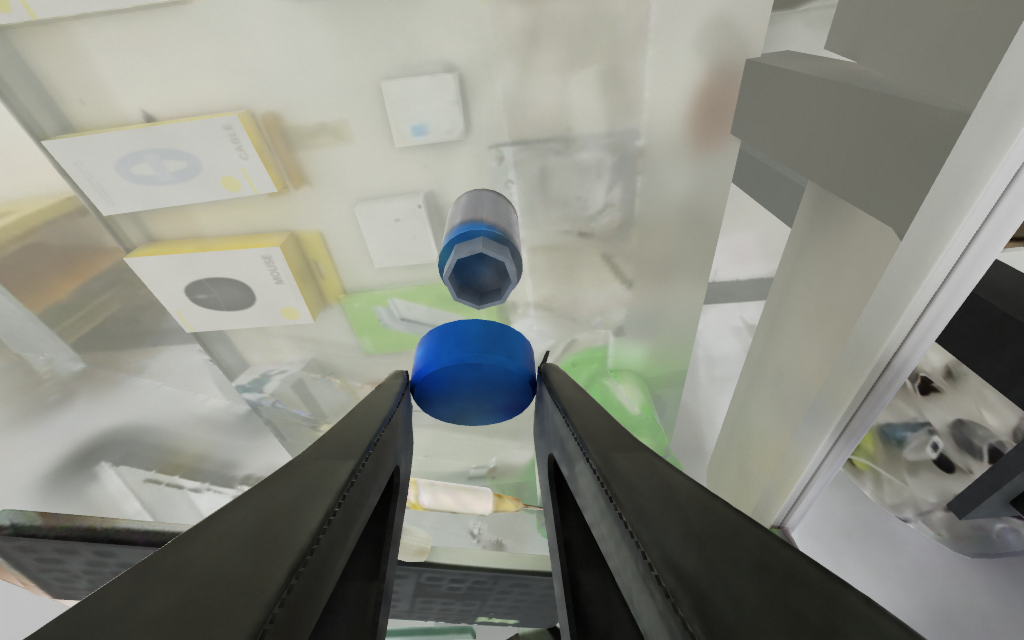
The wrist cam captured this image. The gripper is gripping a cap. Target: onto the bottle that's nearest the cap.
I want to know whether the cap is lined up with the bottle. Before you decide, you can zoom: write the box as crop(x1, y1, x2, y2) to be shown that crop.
crop(300, 160, 580, 440)
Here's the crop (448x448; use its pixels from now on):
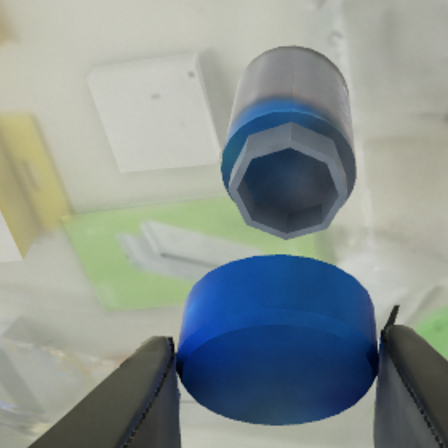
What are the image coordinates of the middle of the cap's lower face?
(280, 318)
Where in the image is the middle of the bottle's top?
(287, 192)
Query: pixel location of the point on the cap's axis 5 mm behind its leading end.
(279, 348)
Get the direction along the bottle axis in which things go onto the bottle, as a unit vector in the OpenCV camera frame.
[-0.03, -0.63, 0.78]
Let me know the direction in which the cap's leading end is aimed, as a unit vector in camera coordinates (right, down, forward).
[-0.04, -0.74, 0.67]
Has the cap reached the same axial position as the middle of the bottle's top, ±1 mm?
No
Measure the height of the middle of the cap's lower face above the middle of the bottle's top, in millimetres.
31.5
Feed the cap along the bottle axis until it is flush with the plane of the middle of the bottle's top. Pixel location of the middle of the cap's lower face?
(287, 191)
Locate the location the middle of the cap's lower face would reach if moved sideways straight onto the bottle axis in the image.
(281, 319)
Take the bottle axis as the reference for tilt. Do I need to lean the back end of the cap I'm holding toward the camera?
Yes.
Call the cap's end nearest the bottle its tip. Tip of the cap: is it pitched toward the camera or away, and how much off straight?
Toward, 9°
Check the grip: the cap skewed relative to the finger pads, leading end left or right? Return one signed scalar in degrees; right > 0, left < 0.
0
